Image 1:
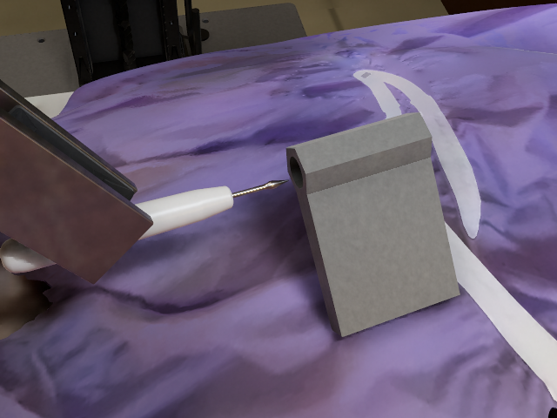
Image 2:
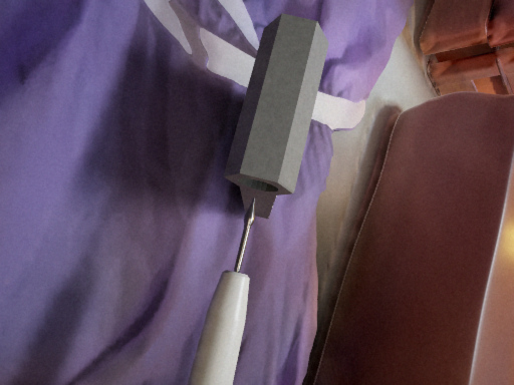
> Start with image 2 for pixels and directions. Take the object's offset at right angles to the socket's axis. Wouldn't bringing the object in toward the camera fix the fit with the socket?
Yes
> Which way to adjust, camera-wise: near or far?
Near.
